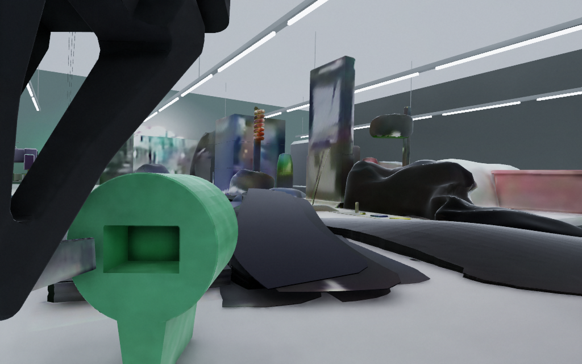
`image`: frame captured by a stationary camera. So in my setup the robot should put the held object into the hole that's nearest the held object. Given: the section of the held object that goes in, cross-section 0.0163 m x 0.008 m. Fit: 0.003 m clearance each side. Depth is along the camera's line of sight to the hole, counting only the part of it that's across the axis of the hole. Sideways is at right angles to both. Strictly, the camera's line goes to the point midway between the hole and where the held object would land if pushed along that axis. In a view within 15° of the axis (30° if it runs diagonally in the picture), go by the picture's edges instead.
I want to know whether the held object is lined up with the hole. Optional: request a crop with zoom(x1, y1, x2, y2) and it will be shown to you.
zoom(0, 94, 270, 364)
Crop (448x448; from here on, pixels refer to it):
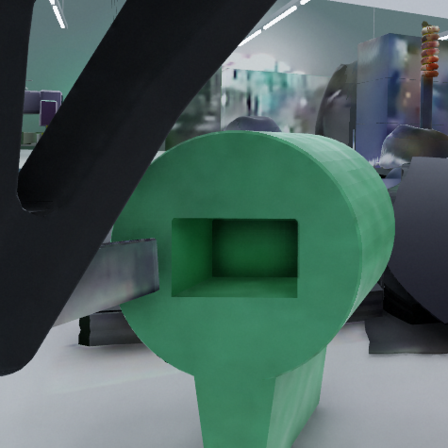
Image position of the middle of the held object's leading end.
(130, 264)
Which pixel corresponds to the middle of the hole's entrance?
(234, 257)
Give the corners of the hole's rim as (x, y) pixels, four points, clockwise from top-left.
(171, 217), (297, 218), (297, 297), (171, 296)
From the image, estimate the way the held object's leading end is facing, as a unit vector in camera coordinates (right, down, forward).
[-0.01, 0.08, 1.00]
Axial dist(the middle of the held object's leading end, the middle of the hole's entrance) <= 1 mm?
no
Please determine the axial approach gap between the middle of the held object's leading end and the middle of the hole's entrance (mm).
8 mm
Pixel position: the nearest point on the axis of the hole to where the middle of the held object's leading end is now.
(214, 266)
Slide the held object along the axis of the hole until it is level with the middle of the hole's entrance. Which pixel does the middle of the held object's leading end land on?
(156, 255)
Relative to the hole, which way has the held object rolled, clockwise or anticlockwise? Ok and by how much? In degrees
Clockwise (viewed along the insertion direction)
anticlockwise, 6°
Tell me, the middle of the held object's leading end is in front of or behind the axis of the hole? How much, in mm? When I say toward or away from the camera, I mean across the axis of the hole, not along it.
behind, 13 mm
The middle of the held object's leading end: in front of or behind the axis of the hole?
behind
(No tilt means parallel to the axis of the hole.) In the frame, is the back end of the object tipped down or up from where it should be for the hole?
up
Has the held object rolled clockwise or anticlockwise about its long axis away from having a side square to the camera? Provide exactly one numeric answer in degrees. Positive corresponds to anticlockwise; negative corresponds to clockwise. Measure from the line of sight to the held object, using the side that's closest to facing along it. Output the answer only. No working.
-5
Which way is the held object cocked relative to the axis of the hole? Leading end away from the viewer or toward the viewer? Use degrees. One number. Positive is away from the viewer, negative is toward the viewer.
+3
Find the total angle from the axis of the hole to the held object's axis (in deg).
5°
